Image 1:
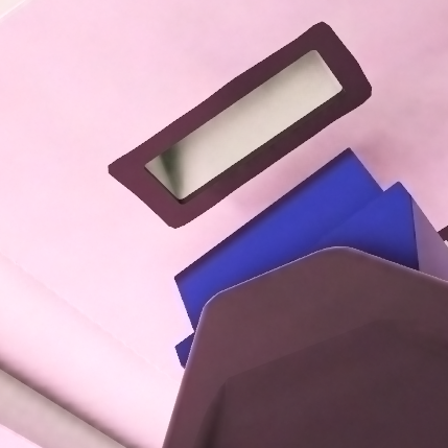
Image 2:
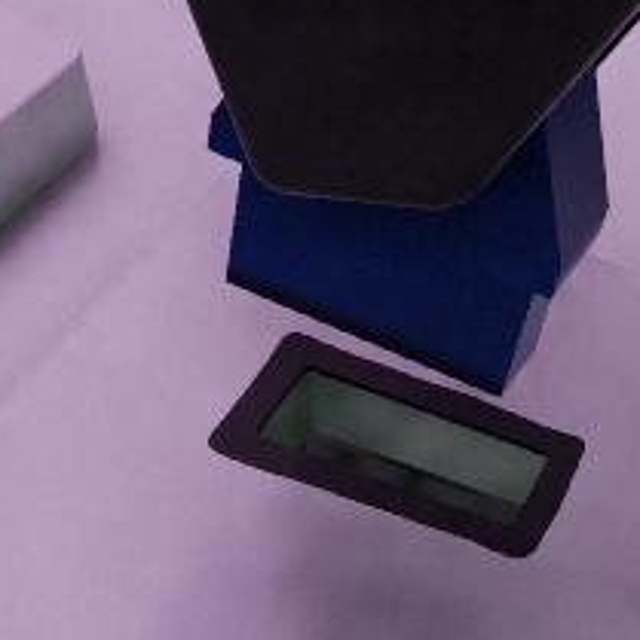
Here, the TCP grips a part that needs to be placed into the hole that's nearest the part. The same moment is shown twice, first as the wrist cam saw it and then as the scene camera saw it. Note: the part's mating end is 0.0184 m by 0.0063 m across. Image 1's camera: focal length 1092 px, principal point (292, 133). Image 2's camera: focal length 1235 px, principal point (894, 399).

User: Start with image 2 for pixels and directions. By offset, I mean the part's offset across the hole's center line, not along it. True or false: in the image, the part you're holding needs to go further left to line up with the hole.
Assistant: False
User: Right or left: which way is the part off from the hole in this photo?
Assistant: It's off to the left.
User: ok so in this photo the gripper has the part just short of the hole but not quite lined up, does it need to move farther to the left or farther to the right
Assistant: farther to the right
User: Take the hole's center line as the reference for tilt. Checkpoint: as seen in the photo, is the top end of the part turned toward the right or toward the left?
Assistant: right
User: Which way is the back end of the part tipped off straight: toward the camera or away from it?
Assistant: The back end is tipped away from the camera.
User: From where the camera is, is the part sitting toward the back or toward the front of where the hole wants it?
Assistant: back
